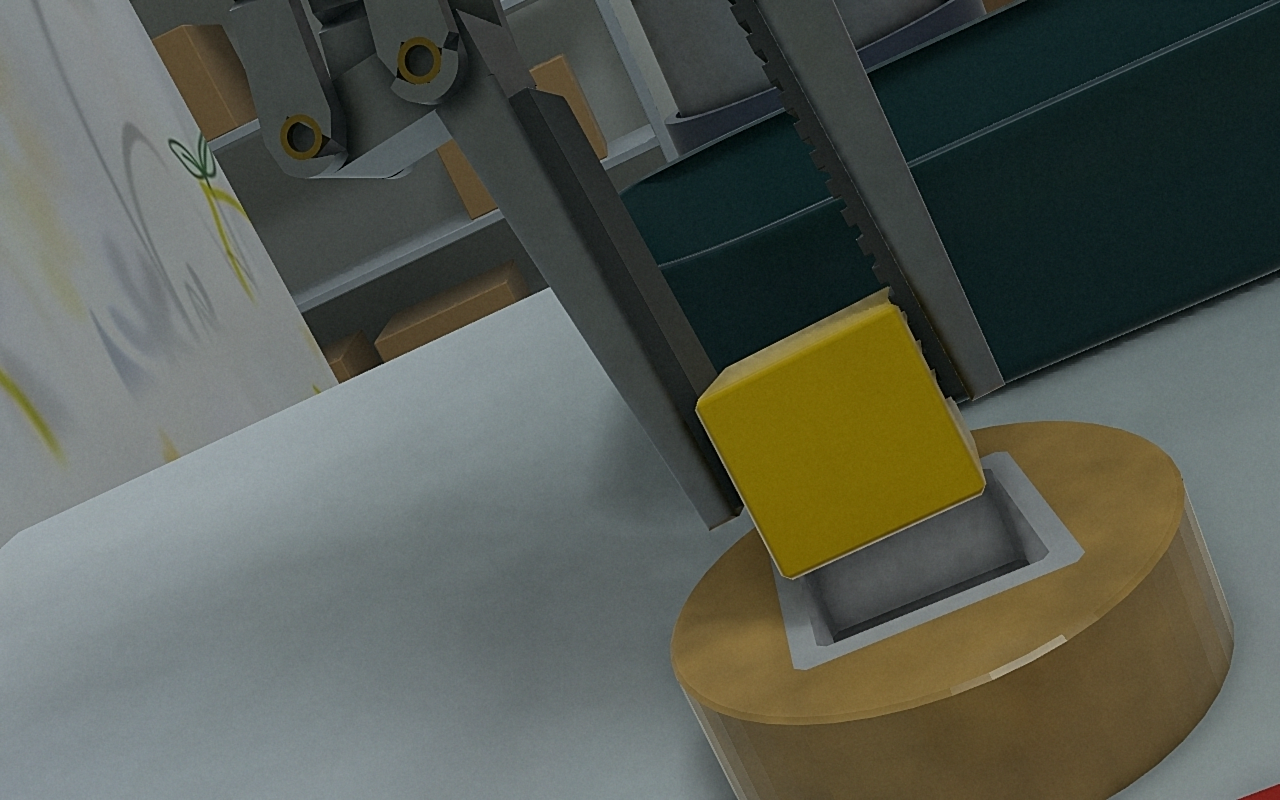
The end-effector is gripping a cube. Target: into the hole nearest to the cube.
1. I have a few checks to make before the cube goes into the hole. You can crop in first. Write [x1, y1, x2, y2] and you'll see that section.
[610, 230, 1140, 760]
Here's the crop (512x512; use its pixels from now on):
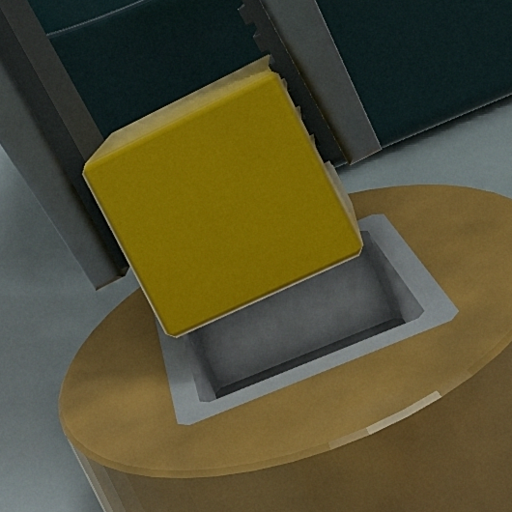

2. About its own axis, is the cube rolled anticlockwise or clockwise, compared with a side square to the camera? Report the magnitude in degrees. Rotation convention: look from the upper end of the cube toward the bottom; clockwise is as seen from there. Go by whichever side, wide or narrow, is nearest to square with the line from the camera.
clockwise, 7 degrees

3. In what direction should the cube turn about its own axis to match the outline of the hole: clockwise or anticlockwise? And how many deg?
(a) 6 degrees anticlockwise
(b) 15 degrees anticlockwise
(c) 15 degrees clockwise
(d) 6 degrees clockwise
a

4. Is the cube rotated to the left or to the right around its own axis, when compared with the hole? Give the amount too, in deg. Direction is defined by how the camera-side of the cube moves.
left, 6 degrees

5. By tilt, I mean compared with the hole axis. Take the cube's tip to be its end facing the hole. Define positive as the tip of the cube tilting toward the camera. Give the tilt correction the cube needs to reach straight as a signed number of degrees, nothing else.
-11

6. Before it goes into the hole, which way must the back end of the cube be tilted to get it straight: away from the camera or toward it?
The back end must be tilted 11° toward the camera.

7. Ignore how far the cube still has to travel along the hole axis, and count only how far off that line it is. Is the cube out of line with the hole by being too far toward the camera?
No

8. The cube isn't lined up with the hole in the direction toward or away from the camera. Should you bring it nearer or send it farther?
Nearer

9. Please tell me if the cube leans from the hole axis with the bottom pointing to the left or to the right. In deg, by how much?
right, 4 degrees

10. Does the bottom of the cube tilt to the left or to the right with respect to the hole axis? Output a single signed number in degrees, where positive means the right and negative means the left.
4

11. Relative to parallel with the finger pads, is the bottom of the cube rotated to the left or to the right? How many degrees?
left, 2 degrees

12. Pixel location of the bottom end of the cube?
[267, 271]

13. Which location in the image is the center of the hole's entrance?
[289, 310]

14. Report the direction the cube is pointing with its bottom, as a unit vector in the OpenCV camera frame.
[0.46, 0.88, 0.06]

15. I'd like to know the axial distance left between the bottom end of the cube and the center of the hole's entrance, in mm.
6 mm

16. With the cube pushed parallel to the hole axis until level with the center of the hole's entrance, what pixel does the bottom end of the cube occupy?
[282, 306]
